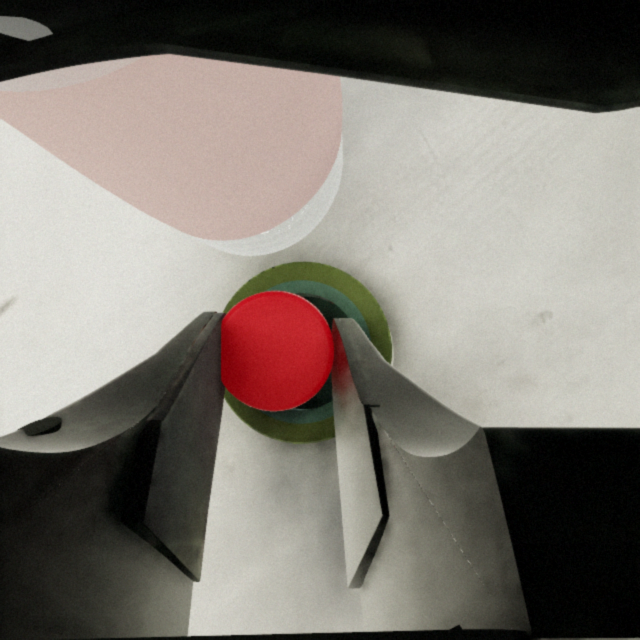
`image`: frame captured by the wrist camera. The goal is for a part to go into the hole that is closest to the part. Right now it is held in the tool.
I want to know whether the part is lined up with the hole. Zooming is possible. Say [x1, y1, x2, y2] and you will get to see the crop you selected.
[170, 230, 400, 460]
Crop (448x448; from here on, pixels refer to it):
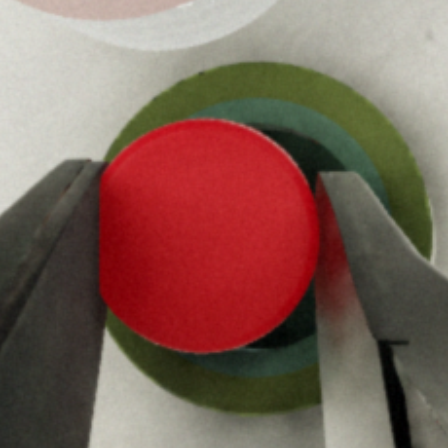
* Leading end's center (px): (206, 230)
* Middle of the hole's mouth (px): (253, 235)
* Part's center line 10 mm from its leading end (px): (202, 236)
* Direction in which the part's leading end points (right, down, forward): [-0.03, -0.04, 1.00]
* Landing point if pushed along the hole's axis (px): (224, 235)
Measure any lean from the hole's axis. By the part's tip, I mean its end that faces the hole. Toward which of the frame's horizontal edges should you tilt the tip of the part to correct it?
Toward the bottom edge
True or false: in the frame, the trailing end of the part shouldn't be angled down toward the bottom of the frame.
True
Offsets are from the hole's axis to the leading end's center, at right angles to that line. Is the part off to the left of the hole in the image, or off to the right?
It's off to the left.
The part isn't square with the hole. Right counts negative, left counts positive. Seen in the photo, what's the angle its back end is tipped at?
-10°
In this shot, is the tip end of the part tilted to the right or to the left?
It's tilted to the left.
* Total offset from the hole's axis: 4.4 mm
